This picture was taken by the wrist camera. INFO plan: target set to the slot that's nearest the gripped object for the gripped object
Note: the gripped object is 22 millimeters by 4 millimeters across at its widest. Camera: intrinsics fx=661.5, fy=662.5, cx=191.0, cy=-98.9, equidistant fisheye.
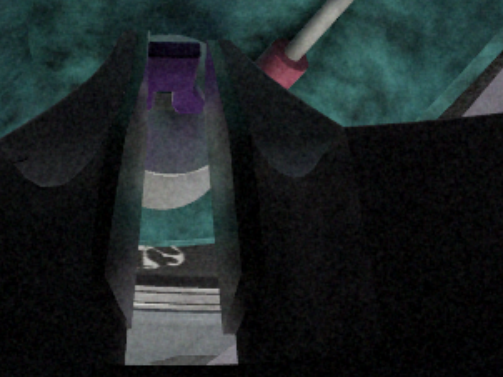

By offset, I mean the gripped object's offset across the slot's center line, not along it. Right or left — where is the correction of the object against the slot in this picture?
Right
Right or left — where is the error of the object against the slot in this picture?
Left
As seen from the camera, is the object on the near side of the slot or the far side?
near
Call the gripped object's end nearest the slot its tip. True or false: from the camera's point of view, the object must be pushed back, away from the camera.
True
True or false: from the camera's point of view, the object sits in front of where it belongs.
True
